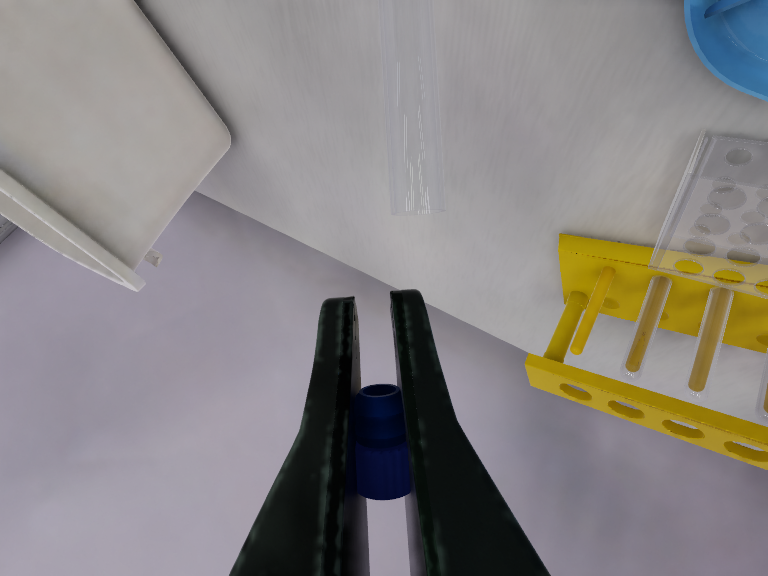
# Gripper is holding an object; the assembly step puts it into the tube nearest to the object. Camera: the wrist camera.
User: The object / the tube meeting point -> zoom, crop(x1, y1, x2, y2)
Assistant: crop(100, 186, 490, 576)
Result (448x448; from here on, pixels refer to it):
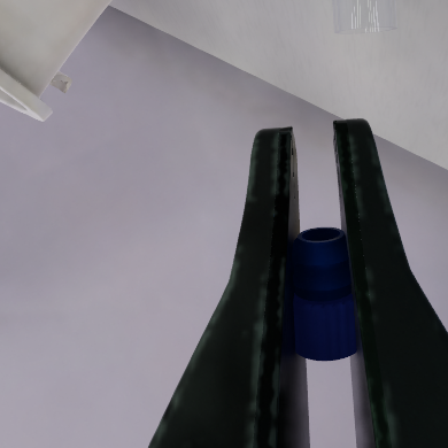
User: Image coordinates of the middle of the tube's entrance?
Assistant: (365, 30)
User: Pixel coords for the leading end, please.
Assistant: (320, 234)
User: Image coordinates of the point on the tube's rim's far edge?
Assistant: (364, 32)
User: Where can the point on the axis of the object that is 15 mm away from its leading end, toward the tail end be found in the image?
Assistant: (327, 323)
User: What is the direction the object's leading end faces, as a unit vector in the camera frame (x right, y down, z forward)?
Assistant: [-0.07, -0.99, -0.09]
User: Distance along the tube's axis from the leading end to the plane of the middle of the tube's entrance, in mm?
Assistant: 33.5 mm
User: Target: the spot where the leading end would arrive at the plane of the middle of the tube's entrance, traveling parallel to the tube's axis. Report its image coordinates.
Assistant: (306, 24)
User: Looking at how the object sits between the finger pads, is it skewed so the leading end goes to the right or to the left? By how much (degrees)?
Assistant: 0°
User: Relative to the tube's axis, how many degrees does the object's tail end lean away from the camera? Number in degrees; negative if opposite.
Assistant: 1
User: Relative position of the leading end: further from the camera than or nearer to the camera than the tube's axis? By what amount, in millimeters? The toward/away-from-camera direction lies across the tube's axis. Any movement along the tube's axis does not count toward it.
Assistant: Nearer, 17.9 mm
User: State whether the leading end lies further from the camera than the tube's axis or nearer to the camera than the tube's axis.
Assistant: Nearer
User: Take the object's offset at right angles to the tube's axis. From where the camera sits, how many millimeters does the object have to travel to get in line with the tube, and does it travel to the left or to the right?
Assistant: 10.0 mm, to the right
